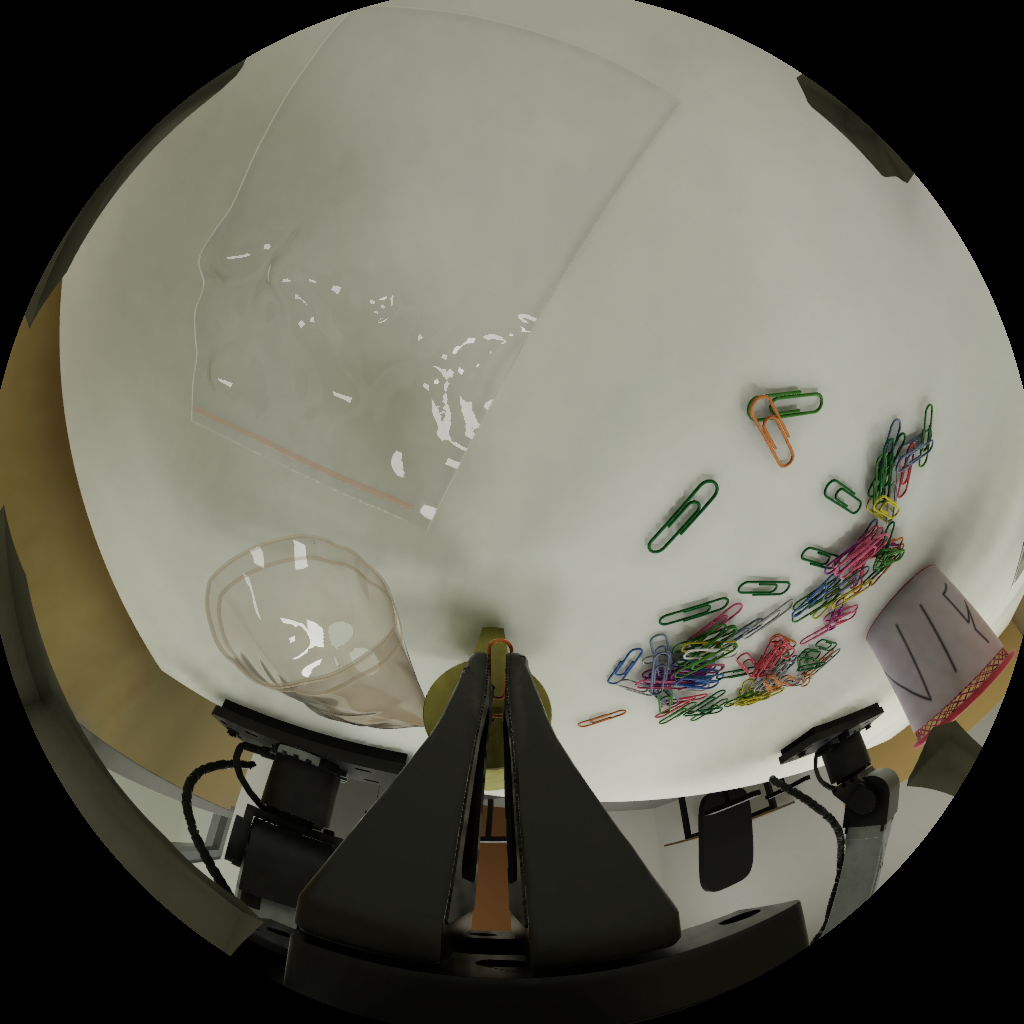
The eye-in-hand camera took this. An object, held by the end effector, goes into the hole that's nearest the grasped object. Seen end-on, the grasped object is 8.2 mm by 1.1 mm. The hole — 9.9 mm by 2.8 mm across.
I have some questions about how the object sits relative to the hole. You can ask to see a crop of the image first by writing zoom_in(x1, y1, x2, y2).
zoom_in(440, 630, 590, 780)
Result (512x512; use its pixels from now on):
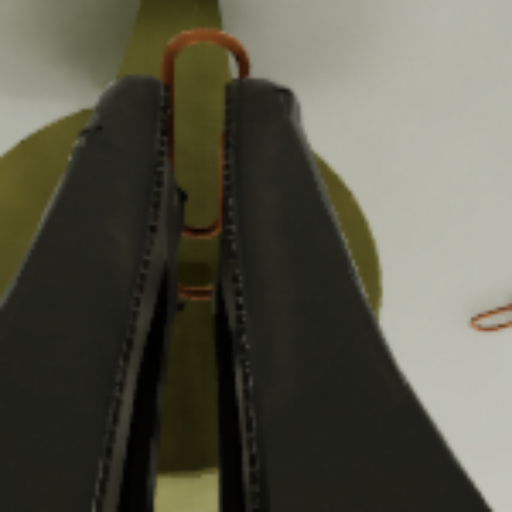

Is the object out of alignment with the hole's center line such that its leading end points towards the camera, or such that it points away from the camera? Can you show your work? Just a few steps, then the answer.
If it were straight, the object would be seen about 24° from end-on
It's seen about 42° from end-on
Its tail end leans 42 - 24 = 18° away from the camera, so its leading end points towards the camera
So: towards

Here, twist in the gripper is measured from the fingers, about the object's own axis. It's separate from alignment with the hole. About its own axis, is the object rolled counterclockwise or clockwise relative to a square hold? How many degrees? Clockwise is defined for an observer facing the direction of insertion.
clockwise, 3 deg

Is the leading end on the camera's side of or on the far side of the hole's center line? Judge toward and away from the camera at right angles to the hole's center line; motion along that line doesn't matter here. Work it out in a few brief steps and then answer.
Leading end at (194, 297), hole at (161, 272)
Gap along the axis ≈ 5.3 mm
Pushed straight in, it lands at (194, 318)
Its miss has a component of 46.2 px towards the camera
Scale that way ≈ 9.14 px/mm
Offset = 46.2 / 9.14 = 5.1 mm
So: camera's side

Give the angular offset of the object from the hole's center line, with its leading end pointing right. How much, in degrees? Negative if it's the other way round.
-1

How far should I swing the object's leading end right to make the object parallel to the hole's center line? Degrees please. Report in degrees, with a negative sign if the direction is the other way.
1
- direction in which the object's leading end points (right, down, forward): [-0.04, 0.96, 0.28]
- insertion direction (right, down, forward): [-0.04, 0.83, 0.55]
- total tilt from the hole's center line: 18 deg
